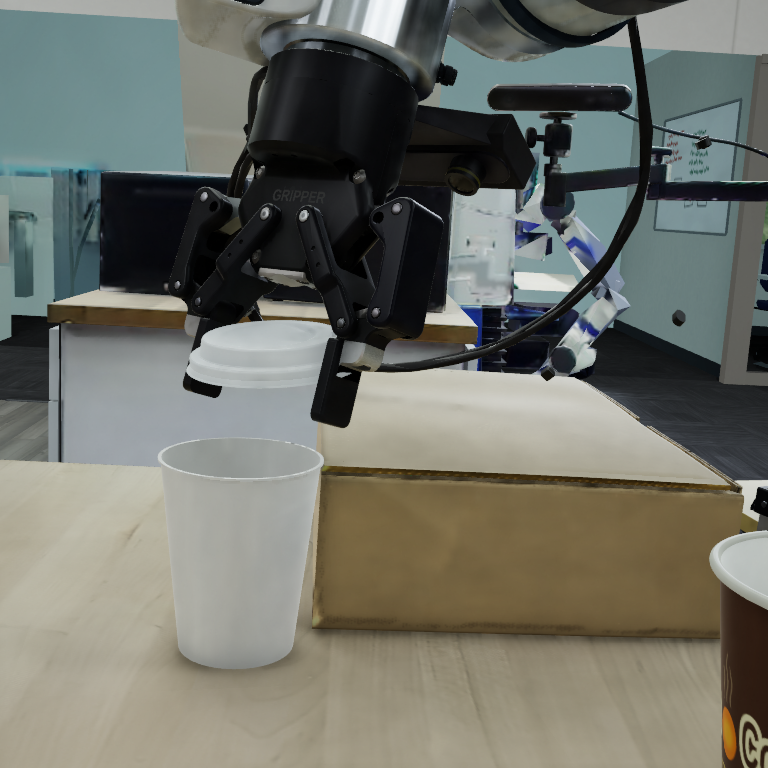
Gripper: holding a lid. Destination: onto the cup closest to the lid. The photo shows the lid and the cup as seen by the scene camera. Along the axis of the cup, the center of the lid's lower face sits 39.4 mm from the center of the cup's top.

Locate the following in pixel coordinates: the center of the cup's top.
(241, 456)
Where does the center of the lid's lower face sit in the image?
(273, 365)
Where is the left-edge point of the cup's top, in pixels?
(157, 454)
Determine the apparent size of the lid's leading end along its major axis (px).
173
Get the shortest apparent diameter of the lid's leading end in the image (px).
42
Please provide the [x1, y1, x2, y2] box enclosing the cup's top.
[157, 437, 323, 479]
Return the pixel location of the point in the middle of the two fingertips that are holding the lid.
(255, 428)
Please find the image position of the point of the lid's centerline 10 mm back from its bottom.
(272, 345)
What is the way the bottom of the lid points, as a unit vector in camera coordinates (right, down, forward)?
[0.01, 0.96, 0.26]
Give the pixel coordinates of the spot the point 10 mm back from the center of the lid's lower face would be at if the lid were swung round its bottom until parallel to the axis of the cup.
(274, 345)
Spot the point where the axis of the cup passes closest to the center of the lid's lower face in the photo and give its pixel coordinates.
(244, 373)
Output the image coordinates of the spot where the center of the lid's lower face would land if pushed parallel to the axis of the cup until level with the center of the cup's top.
(271, 444)
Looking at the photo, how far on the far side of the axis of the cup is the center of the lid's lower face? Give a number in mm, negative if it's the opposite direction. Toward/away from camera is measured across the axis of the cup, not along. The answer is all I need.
24.3
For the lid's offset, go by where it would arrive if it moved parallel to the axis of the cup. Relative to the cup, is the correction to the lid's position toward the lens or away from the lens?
Toward the lens
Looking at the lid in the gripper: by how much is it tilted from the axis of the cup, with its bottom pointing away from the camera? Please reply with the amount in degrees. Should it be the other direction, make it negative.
5
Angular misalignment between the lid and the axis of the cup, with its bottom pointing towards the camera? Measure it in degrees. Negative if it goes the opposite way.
-5
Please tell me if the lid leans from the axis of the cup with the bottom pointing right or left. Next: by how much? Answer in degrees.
4° right
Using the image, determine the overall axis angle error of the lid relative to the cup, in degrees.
7
